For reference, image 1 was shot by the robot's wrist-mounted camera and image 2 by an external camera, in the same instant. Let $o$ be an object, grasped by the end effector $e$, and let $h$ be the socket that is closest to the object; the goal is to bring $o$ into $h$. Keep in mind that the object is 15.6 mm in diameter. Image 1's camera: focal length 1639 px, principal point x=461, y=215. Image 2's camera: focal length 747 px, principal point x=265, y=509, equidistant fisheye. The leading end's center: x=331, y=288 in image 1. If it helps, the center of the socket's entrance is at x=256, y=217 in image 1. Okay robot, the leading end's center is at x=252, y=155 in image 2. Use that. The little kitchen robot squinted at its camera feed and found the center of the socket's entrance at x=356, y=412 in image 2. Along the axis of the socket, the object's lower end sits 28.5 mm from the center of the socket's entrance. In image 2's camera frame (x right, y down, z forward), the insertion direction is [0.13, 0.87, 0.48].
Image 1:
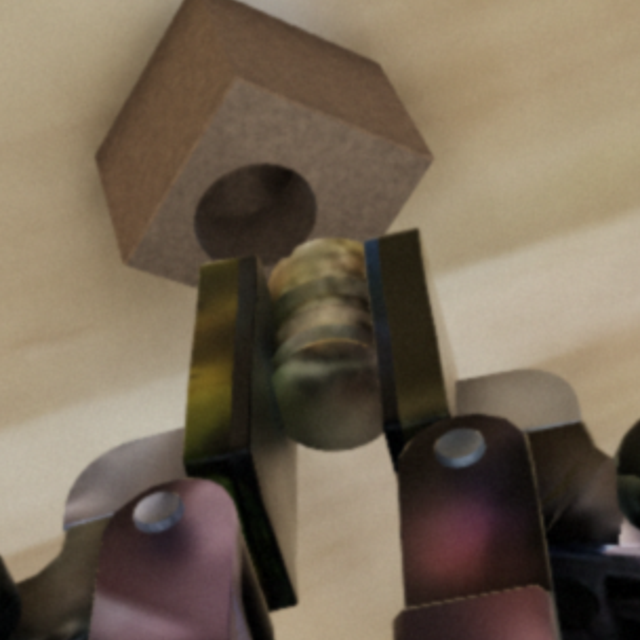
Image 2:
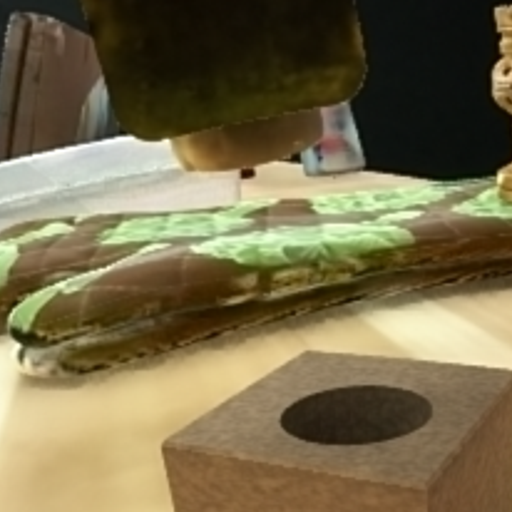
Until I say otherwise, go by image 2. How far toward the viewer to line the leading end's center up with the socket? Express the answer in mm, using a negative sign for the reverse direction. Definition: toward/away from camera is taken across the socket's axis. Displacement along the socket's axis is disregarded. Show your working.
Image 2: leading end at x=252, y=155, socket at x=356, y=412
Image 1: leading end at x=331, y=288, socket at x=256, y=217
Let g be the gap along the axis, d the offset away from image 2's camera, and s the offset to the right in image 2
s ≈ -7.8 mm
In image 2 it looks 27.4 mm out along the axis: 0.92 g + 0.38 d + 0.02 s = 27.4
In image 1 it looks 5.2 mm across the axis (right is positive): 0.96 d - 0.28 s = 5.2
Solving: g = 28.7 mm, d = 3.1 mm
So: +3.1

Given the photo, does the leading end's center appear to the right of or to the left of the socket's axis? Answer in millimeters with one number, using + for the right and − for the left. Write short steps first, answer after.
Leading end at x=252, y=155, socket at x=356, y=412
Gap along the axis ≈ 28.5 mm
Pushed straight in, it lands at x=285, y=409
Its miss has a component of 70.1 px to the left
Scale that way ≈ 9.01 px/mm
Offset = 70.1 / 9.01 = 7.8 mm
So: -7.8

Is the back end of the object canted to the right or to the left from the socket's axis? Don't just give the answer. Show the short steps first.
Leading end at x=252, y=155
10 mm back along its center line: x=230, y=63
If it were straight, that would be at x=239, y=61
The difference has a component of 7.5 px to the left
At about 10.16 px/mm, that's 7.5 / 10.16 = 0.7 mm
Its back end leans asin(0.7 / 10) = 4° that way, so its leading end points to the right
So: left

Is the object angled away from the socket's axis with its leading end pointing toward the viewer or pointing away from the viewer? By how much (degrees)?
13° away
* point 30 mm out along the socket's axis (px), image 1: x=309, y=352
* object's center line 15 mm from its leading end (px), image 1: x=335, y=360
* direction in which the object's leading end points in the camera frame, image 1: [-0.10, -0.49, 0.87]
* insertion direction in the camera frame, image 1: [-0.31, -0.54, 0.78]
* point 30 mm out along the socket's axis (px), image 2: x=328, y=132
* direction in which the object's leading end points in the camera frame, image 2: [0.20, 0.73, 0.66]
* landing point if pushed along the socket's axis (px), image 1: x=278, y=164

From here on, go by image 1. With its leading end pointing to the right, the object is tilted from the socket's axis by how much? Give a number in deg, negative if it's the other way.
+11

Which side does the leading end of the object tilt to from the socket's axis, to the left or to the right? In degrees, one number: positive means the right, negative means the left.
+11
